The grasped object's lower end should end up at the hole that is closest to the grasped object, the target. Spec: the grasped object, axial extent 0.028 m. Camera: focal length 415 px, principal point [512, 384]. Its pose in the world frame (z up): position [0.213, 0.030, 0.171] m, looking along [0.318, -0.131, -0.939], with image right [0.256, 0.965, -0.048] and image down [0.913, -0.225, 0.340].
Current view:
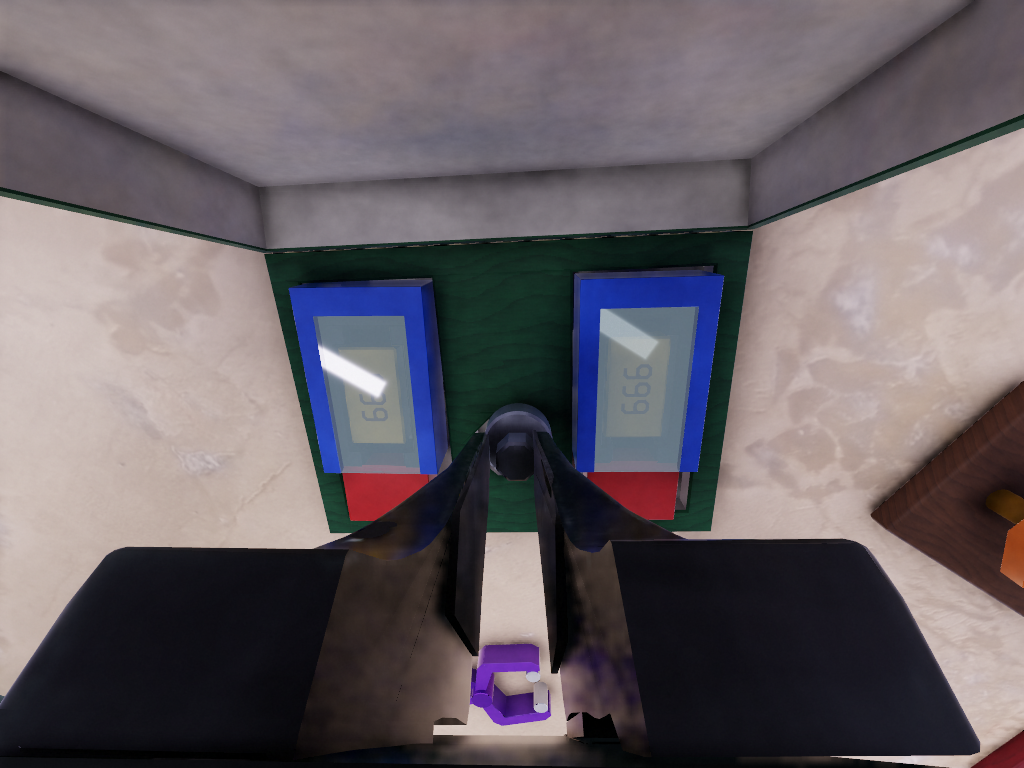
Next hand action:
Swing the grasped object's tail end 7° away from the camera, pivoting on its leading end. Move the grasped object 2.7 mm left and 8.4 mm away from the camera. Then guide it straight in.
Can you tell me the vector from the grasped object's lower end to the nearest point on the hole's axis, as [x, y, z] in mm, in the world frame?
[7.0, -5.4, 0.0]
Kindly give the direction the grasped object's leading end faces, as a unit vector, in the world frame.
[0.11, -0.05, -0.99]
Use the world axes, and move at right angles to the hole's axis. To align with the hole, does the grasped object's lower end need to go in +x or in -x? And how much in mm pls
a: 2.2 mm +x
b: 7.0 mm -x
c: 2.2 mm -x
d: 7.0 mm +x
d
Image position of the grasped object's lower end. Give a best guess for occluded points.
[518, 434]
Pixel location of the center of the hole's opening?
[510, 446]
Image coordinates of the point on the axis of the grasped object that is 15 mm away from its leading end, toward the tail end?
[517, 448]
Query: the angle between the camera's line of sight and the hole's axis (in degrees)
29
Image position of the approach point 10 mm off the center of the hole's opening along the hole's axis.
[509, 458]
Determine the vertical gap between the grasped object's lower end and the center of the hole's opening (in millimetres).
5.0
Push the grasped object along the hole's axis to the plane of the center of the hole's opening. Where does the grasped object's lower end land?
[518, 428]
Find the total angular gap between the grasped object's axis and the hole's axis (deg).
7
